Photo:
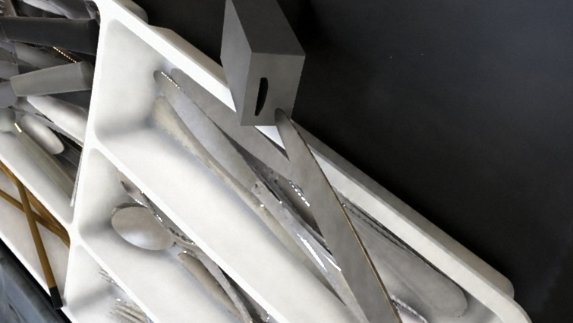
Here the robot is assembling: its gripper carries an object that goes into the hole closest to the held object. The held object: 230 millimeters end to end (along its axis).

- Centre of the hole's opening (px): (261, 97)
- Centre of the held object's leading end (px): (275, 111)
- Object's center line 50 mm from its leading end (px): (320, 193)
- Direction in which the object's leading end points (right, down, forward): [-0.37, -0.65, 0.66]
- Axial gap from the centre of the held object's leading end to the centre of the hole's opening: 2.4 mm
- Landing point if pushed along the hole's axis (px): (274, 108)
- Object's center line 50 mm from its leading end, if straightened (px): (310, 200)

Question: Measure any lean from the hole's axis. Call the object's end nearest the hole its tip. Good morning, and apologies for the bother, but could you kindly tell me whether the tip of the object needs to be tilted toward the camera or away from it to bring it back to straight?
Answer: Toward

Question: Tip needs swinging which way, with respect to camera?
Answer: Toward the camera.

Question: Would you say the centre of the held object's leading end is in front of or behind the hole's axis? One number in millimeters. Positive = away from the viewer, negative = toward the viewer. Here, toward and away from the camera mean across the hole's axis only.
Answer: +7.3

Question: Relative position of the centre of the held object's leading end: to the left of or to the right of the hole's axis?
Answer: Right

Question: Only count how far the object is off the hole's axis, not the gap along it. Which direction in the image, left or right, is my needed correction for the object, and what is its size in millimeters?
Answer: Left, 3.1 mm

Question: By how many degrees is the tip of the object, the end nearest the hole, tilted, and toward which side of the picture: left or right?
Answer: 5° to the left

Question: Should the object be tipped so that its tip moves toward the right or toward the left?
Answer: Its tip should move toward the right.
